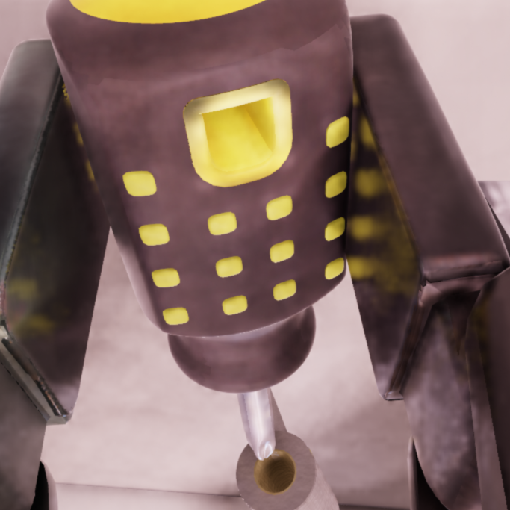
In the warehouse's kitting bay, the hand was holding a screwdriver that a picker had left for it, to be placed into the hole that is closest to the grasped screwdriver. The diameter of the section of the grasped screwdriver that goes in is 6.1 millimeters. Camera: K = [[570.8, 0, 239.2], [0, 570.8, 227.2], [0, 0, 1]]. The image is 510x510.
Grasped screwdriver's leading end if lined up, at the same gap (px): (268, 463)
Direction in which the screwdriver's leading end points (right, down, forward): [0.10, 0.74, 0.66]
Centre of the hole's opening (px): (274, 471)
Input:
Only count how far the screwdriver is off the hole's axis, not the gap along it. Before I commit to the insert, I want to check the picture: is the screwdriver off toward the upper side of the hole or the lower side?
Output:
It's off toward the upper side in the picture.
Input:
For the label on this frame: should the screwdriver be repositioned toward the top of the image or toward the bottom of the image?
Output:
Bottom
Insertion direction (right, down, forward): [0.26, 0.61, 0.75]
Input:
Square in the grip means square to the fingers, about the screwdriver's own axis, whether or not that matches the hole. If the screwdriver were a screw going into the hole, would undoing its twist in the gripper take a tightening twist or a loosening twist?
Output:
It would take a tightening twist of 24.2 degrees.
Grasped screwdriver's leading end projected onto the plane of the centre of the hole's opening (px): (269, 465)
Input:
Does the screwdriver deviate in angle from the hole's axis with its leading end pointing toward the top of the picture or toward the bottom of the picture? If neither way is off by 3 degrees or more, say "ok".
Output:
Down
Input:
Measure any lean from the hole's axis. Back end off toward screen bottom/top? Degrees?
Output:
Toward screen top, 9.3°
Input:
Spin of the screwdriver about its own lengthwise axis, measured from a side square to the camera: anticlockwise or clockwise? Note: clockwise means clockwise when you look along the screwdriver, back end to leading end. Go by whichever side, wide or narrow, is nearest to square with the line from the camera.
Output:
Anticlockwise
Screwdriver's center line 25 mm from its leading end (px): (253, 392)
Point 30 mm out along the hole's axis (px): (239, 423)
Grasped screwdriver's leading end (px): (263, 456)
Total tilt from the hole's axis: 13.0 degrees
